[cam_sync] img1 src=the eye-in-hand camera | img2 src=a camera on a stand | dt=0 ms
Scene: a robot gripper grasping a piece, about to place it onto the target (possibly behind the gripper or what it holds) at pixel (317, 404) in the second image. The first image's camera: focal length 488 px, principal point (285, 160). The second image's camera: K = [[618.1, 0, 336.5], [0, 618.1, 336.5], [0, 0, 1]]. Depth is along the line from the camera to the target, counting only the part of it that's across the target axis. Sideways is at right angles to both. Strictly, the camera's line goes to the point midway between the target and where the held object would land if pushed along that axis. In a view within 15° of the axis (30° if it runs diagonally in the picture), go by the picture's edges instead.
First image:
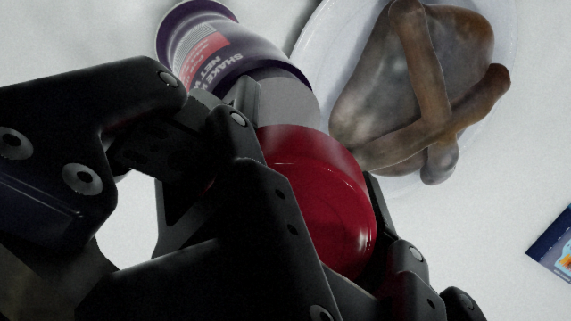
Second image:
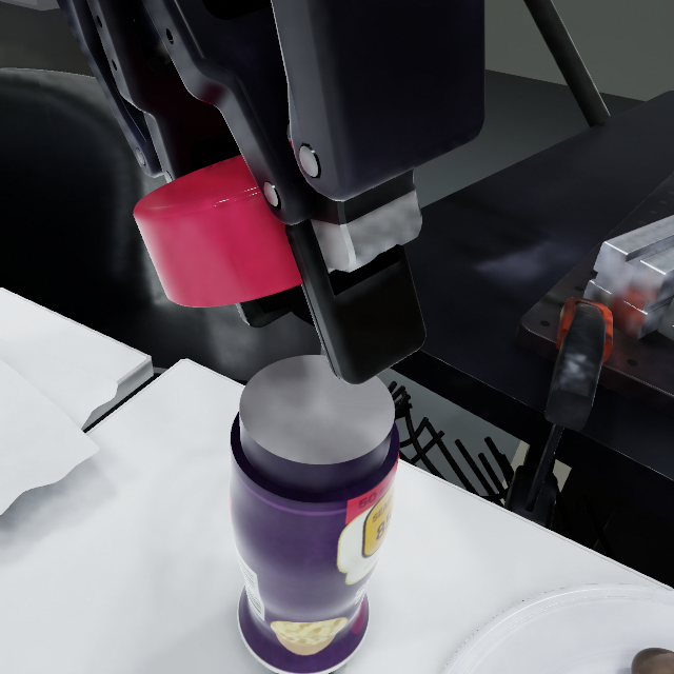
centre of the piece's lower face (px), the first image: (283, 200)
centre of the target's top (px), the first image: (271, 128)
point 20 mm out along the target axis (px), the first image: (292, 154)
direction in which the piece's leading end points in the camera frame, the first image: [-0.02, -0.46, 0.89]
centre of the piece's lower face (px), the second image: (271, 256)
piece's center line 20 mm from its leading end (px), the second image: (242, 172)
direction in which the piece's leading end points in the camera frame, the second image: [0.27, 0.86, 0.43]
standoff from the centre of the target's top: 43 mm
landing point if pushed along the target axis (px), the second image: (270, 393)
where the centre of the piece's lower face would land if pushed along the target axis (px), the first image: (238, 135)
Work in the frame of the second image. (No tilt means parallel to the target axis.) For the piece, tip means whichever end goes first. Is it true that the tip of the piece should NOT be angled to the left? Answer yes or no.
no
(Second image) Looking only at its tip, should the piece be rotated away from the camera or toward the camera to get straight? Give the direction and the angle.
Away from the camera, 12.2°
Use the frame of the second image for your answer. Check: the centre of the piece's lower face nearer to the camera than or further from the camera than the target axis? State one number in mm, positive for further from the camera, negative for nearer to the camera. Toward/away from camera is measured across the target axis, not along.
4
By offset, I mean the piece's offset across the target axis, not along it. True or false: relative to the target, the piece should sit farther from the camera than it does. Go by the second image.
False
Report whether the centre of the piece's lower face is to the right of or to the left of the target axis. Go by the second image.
left
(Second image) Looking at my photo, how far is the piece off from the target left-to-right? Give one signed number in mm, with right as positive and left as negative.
-13 mm
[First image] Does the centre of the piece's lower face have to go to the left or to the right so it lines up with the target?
right
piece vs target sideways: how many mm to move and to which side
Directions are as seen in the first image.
12 mm, right
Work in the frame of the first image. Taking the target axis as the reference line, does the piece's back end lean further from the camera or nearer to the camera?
nearer
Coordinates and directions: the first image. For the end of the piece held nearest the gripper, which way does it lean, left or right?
left
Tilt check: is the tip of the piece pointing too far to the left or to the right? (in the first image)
right
